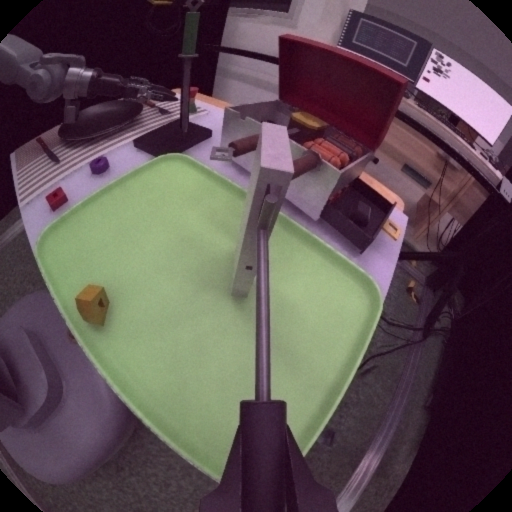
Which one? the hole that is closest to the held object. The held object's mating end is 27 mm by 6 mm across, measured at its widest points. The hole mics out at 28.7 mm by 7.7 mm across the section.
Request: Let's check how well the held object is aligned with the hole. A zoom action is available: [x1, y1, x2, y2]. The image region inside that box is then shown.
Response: [150, 120, 450, 420]
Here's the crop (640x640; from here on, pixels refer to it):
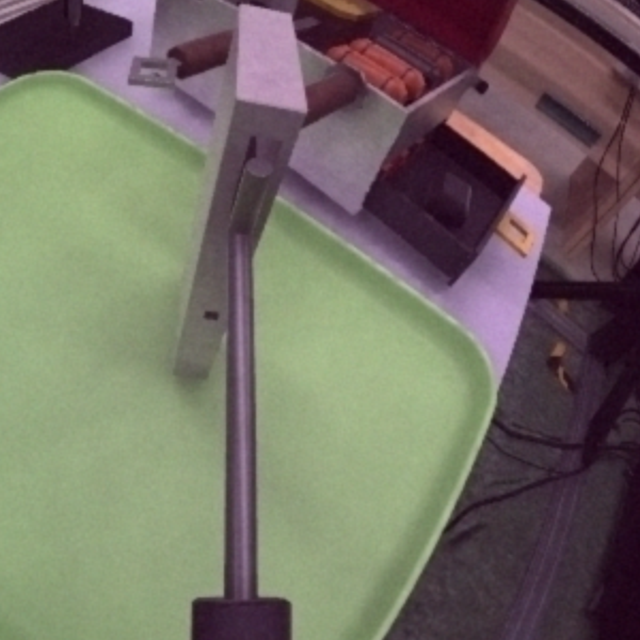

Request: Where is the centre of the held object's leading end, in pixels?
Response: (247, 197)

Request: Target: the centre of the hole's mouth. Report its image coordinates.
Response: (253, 181)

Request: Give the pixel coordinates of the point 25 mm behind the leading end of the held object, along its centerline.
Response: (249, 281)

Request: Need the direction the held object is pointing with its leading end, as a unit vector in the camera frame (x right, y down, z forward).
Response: [0.01, -0.85, 0.53]

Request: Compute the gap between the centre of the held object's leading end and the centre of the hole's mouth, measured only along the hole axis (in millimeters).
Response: 6

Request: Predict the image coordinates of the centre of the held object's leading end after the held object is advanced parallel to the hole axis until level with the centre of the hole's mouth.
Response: (247, 181)

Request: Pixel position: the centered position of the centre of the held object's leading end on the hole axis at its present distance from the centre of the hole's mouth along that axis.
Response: (253, 197)

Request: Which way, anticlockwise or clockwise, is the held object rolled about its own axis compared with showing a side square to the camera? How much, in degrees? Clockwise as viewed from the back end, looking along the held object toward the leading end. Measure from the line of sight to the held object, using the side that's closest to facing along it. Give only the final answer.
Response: 12° clockwise

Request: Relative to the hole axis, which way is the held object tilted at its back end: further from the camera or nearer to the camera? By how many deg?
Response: 3° further

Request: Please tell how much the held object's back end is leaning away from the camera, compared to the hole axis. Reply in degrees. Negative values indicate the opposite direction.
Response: +3

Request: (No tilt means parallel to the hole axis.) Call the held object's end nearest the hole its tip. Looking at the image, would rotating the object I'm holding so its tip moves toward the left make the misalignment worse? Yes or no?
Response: Yes

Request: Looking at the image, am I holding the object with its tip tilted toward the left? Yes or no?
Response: Yes

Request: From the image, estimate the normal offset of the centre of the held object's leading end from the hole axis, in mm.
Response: 2
